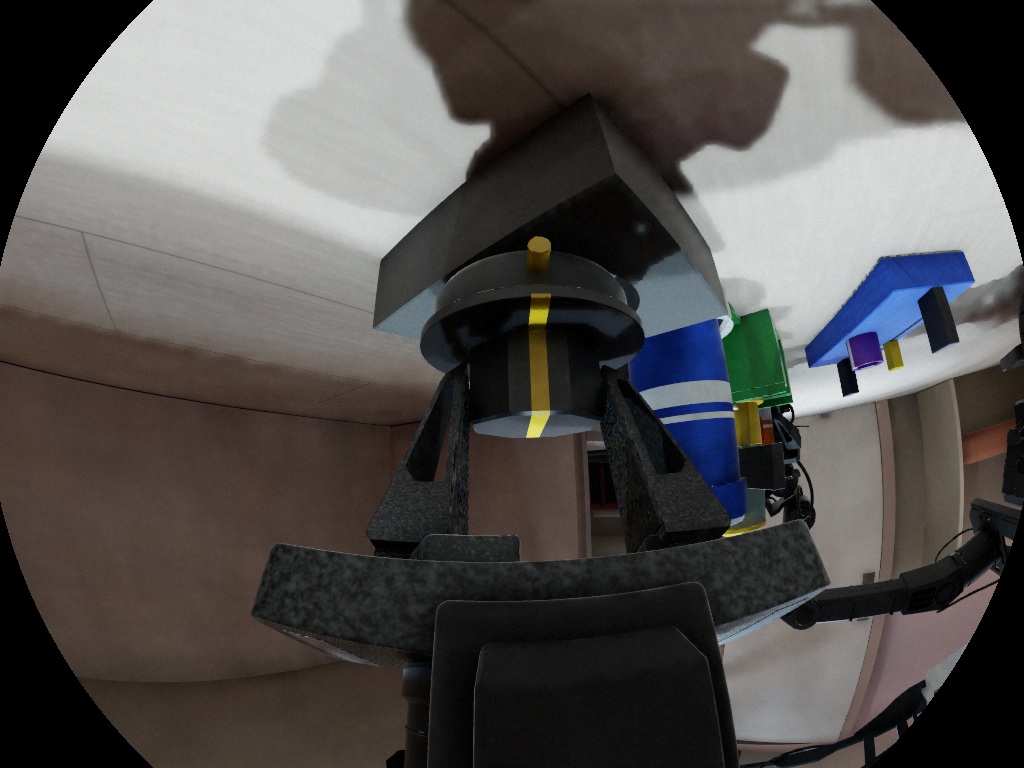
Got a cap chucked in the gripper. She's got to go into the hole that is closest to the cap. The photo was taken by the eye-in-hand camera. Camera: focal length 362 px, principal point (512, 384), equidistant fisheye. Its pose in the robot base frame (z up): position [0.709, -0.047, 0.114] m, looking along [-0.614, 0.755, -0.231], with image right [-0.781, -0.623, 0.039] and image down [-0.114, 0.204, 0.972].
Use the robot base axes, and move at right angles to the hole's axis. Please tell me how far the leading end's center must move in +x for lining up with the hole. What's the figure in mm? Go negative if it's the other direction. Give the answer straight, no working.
-31.8

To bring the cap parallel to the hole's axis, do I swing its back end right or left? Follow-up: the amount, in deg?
right, 1°

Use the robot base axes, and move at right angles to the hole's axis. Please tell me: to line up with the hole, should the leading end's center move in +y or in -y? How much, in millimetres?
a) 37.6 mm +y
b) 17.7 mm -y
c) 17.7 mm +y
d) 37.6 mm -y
c

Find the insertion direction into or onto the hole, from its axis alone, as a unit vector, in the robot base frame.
[0.00, 0.00, -1.00]

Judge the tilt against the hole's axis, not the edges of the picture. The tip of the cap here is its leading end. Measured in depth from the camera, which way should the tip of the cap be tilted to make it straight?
Toward the camera

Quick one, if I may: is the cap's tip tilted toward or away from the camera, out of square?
Away

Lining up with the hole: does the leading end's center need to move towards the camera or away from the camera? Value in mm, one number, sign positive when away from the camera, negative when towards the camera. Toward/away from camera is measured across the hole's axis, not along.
35.1

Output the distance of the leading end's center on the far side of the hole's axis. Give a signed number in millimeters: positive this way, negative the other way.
-35.1

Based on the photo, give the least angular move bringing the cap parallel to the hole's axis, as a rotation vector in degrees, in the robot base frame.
[-2, -3, 0]

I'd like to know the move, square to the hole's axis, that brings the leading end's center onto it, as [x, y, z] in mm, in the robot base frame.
[-31.8, 17.7, 0.0]

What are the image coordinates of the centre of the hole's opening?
(554, 312)

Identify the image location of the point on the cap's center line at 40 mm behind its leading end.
(535, 410)

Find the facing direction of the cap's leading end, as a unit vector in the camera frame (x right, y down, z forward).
[-0.02, -0.95, 0.30]

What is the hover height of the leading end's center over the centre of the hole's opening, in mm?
12.0 mm

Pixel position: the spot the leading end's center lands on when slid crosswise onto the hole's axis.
(556, 335)

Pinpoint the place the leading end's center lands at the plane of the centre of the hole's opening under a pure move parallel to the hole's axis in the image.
(528, 276)

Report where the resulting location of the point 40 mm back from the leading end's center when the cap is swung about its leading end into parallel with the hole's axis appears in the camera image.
(536, 411)
